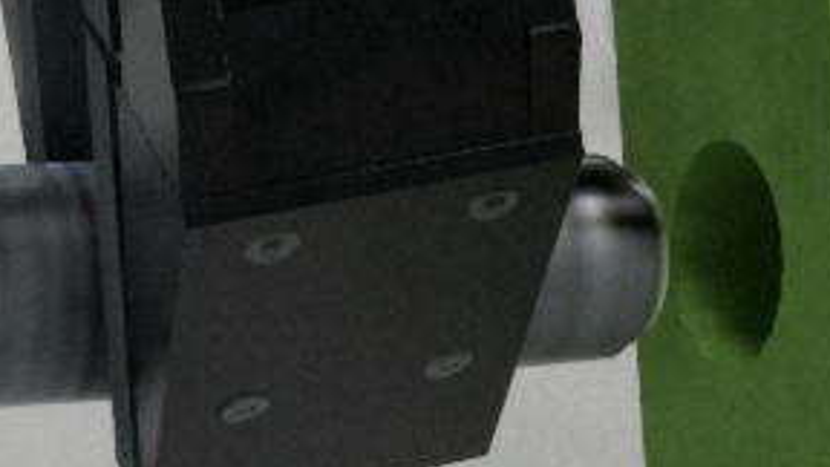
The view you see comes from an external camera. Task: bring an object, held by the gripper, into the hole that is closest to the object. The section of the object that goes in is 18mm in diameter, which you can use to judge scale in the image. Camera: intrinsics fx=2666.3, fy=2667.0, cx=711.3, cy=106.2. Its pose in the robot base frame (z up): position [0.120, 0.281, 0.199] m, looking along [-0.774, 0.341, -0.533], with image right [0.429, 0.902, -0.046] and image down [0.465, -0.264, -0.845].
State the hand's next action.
Shift the object 3.1 mm toward the camera. Then slide it straight in.

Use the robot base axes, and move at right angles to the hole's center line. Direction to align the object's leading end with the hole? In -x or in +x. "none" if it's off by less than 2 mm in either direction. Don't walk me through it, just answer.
+x

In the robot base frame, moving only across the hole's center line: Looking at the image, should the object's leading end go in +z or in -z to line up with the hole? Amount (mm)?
+z, 1.3 mm

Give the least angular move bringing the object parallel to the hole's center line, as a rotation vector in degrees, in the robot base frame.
[0, 0, -1]

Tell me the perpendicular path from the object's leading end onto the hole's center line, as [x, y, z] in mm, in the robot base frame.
[2.8, 0.4, 1.3]

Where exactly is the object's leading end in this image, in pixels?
(631, 254)

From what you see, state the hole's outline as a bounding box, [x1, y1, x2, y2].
[671, 139, 782, 369]

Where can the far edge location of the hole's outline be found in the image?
(671, 256)

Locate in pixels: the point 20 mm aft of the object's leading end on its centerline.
(403, 266)

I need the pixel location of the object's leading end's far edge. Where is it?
(590, 256)

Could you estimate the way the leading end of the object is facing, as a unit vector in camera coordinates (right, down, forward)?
[0.87, -0.02, 0.49]

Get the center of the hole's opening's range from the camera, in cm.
21.9 cm

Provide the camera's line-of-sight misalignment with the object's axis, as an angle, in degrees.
62.8 deg

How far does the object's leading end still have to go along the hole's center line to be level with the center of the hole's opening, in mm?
7.1 mm

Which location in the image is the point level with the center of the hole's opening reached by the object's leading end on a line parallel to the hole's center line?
(706, 251)

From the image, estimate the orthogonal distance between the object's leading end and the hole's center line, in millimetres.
3.1 mm
